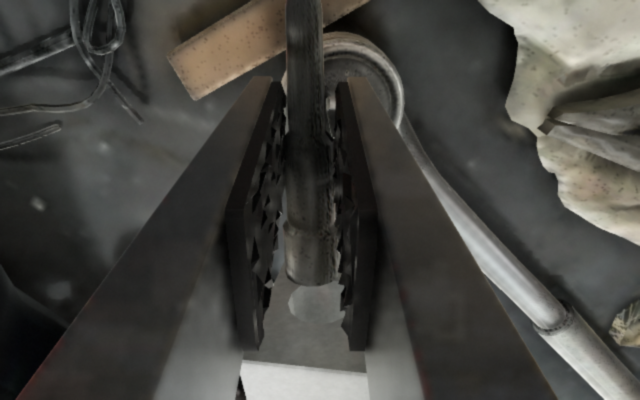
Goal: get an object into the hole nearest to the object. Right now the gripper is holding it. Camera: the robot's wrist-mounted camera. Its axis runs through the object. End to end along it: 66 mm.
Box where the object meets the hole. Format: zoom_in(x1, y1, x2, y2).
zoom_in(90, 20, 450, 380)
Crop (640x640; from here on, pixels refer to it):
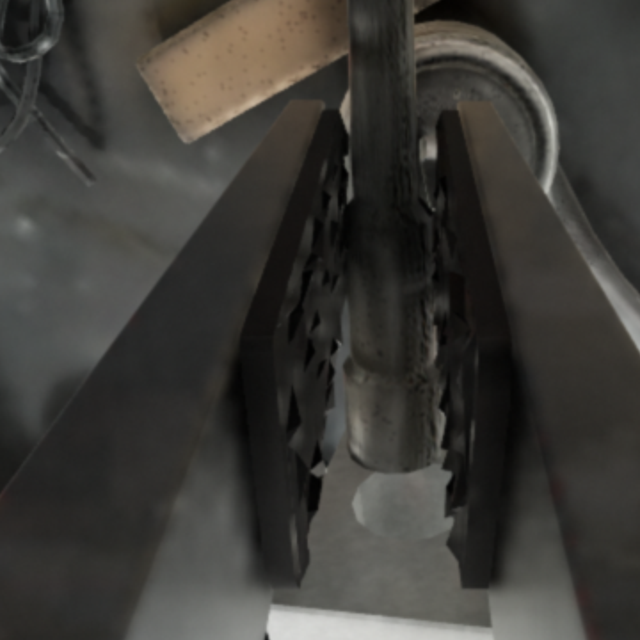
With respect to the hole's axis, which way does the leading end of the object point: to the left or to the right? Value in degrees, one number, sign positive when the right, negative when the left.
-4
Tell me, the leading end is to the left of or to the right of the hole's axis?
Left
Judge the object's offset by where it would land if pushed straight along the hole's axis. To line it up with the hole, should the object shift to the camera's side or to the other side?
the other side
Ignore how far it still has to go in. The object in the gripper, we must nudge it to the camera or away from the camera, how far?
Away from the camera, 5 mm.
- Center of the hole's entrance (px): (413, 498)
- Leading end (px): (395, 446)
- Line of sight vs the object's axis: 53°
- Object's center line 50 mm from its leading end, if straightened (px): (350, 81)
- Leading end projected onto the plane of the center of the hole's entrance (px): (404, 521)
